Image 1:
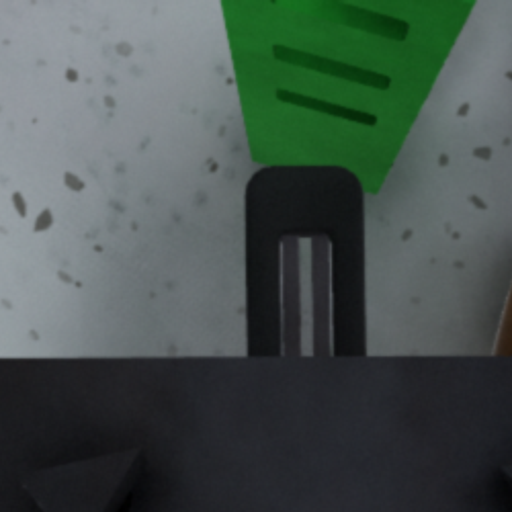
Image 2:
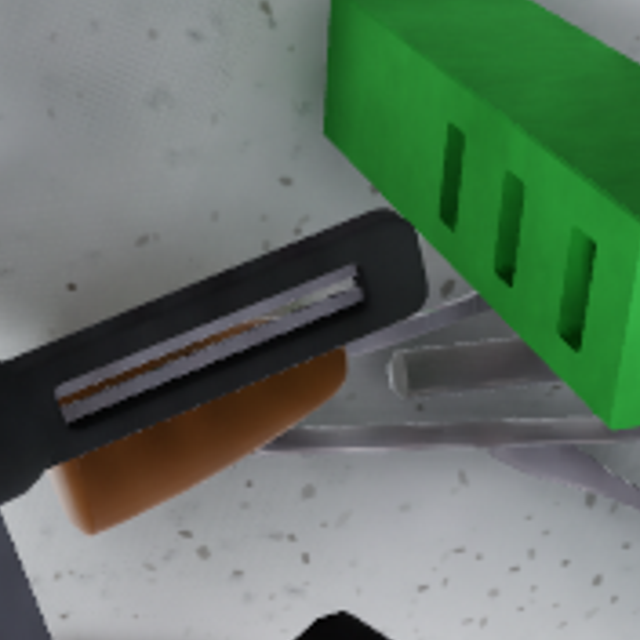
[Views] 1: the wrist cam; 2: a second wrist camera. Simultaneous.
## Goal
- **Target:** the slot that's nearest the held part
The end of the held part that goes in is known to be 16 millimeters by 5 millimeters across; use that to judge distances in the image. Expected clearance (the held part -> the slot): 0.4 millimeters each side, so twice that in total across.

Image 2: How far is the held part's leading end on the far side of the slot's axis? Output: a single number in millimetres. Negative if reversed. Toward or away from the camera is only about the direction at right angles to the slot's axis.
-3
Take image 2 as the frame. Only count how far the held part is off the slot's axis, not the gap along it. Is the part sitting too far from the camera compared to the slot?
No
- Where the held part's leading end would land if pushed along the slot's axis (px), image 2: [522, 238]
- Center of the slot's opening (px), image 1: [331, 67]
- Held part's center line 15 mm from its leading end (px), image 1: [306, 278]
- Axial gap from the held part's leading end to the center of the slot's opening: 15 mm
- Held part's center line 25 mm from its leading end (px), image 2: [249, 323]
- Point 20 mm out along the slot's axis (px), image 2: [374, 247]
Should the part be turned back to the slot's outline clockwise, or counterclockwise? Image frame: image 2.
clockwise
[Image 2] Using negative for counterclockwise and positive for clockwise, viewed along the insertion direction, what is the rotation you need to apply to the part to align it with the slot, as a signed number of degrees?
+4°
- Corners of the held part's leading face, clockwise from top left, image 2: [398, 202], [416, 216], [435, 304], [417, 289]
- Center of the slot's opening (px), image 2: [508, 229]
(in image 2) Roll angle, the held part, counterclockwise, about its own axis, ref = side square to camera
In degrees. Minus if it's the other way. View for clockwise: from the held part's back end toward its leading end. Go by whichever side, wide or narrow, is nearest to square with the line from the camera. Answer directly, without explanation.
-33
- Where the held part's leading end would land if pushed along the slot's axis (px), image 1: [331, 57]
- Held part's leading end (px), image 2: [416, 253]
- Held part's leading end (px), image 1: [304, 168]
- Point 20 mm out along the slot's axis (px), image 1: [298, 207]
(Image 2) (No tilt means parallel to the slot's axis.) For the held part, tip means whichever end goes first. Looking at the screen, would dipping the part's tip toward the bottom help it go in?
Yes
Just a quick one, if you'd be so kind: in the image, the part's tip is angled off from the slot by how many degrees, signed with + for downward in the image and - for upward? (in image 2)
-14°
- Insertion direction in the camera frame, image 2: [0.98, -0.13, 0.14]
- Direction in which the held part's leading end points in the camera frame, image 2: [0.93, -0.37, 0.08]
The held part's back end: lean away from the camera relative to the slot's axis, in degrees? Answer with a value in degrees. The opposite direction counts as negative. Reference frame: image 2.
+4
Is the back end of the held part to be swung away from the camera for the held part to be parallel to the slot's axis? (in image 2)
No
